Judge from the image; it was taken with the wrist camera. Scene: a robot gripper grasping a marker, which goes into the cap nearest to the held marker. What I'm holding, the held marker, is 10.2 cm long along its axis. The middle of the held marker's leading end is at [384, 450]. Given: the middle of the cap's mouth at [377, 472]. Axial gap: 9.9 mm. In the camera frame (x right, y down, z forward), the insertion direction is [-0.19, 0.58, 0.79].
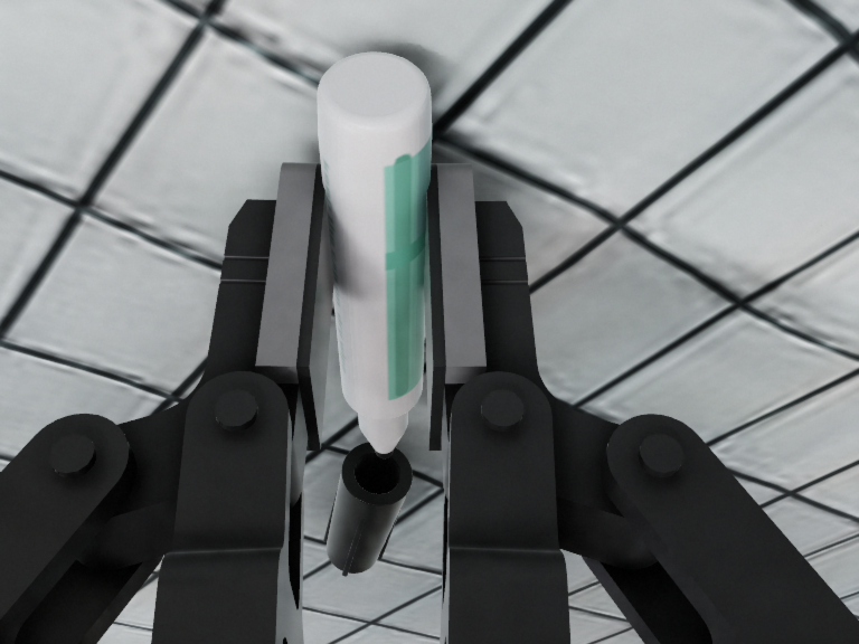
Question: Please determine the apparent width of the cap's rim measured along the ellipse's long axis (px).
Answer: 46
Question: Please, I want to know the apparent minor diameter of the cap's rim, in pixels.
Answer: 41
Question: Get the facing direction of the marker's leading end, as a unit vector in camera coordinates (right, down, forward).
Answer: [-0.02, 0.56, 0.82]
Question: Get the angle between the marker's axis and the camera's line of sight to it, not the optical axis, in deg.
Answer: 27
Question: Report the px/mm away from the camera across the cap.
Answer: 4.0
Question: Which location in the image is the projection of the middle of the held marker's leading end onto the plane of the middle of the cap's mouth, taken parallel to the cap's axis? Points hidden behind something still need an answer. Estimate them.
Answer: [377, 472]
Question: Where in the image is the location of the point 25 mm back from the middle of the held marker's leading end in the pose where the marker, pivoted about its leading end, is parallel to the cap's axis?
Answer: [404, 388]
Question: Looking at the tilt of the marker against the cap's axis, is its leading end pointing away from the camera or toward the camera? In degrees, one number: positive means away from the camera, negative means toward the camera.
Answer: 4
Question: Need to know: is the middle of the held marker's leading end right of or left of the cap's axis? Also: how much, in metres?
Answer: 0.0001 m left
